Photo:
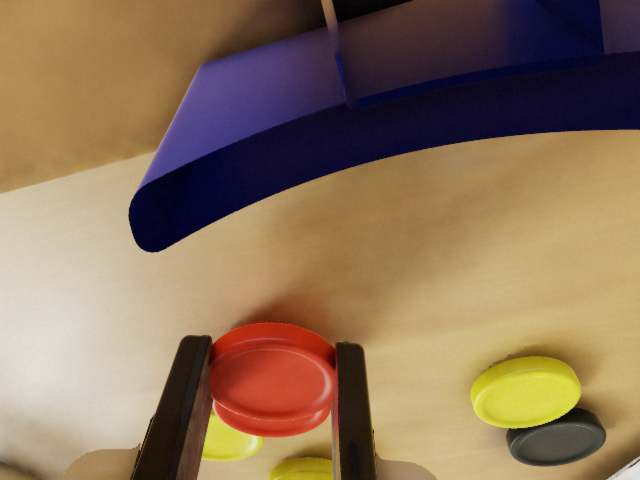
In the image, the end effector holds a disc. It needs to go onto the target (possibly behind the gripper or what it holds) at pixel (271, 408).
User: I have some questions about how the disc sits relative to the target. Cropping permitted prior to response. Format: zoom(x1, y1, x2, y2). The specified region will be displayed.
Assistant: zoom(90, 130, 410, 450)
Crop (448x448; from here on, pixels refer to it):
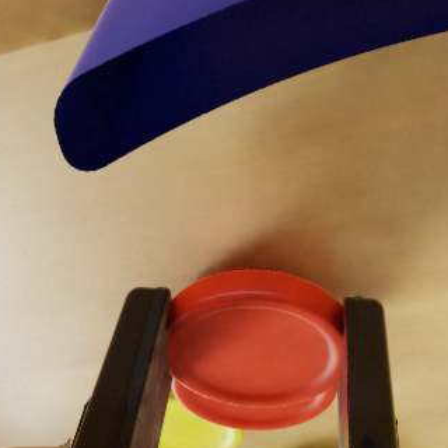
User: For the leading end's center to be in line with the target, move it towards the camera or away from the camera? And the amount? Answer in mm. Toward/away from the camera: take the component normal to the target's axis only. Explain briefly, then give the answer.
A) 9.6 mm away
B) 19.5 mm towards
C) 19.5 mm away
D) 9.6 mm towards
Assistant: Leading end at [257, 328], target at [254, 390]
Gap along the axis ≈ 0.3 mm
Pushed straight on, it lands at [258, 327]
Its miss has a component of 62.5 px towards the camera
Scale that way ≈ 3.21 px/mm
Offset = 62.5 / 3.21 = 19.5 mm
Answer: C
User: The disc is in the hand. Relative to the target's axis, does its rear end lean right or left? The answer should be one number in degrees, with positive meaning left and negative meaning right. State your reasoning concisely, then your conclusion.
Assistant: Leading end at [257, 328]
10 mm back along its center line: [253, 381]
If it were straight, that would be at [253, 381]
The difference has a component of 0.2 px left
At about 6.34 px/mm, that's 0.2 / 6.34 = 0.0 mm
Its rear end leans asin(0.0 / 10) = 0° that way
Answer: 0
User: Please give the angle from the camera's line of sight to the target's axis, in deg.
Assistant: 59
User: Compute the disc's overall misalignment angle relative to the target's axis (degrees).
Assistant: 0
